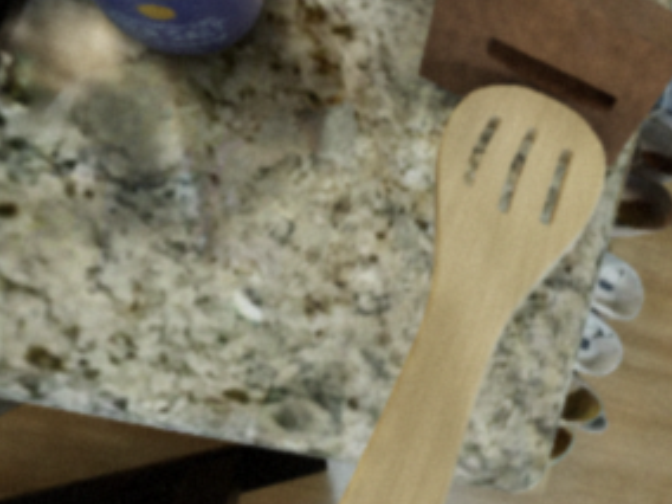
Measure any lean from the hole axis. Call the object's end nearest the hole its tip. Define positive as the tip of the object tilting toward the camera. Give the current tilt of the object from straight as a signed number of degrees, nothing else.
-4

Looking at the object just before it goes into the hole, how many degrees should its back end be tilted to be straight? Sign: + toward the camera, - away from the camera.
-4°

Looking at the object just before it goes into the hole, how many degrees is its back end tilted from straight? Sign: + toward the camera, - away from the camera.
+4°

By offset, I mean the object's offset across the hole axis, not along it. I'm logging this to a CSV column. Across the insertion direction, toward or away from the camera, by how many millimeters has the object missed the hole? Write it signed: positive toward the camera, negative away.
-5.5

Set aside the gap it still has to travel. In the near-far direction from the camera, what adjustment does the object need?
Move it nearer the camera.

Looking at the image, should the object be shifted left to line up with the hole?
Yes

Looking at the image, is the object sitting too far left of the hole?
No
